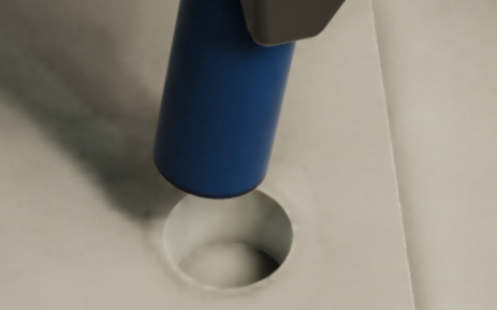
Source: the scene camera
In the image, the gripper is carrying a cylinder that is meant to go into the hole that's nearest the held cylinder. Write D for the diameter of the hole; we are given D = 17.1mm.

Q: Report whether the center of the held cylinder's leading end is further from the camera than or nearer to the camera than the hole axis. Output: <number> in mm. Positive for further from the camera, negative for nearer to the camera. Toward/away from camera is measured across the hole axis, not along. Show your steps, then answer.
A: Leading end at (210, 159), hole at (228, 234)
Gap along the axis ≈ 13.6 mm
Pushed straight in, it lands at (210, 220)
Its miss has a component of 14.9 px further from the camera
Scale that way ≈ 5.94 px/mm
Offset = 14.9 / 5.94 = 2.5 mm
Answer: 2.5
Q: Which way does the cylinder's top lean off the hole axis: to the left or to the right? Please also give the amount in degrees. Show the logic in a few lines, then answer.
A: Leading end at (210, 159)
20 mm back along its center line: (232, 50)
If it were straight, that would be at (209, 64)
The difference has a component of 23.4 px to the right
At about 7.8 px/mm, that's 23.4 / 7.8 = 3.0 mm
Its top leans asin(3.0 / 20) = 9° that way, so its leading end points to the left
Answer: Right, 9 degrees
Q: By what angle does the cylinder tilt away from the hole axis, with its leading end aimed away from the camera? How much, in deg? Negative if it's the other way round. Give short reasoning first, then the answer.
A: If it were straight, the cylinder would be seen about 37° from end-on
It's seen about 45° from end-on
Its top leans 45 - 37 = 8° further from the camera, so its leading end points nearer to the camera
Answer: -8
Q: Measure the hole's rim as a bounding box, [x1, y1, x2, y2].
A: [164, 184, 291, 286]
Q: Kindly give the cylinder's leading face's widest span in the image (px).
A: 117 px
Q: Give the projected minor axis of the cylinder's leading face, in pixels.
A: 82 px
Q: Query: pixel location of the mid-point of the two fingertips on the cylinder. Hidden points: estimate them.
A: (239, 1)
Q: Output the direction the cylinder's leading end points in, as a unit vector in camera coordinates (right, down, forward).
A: [-0.17, 0.70, 0.70]
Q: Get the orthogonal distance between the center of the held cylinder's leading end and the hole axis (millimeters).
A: 3.4 mm
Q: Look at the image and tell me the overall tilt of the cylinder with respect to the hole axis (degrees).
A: 11 degrees
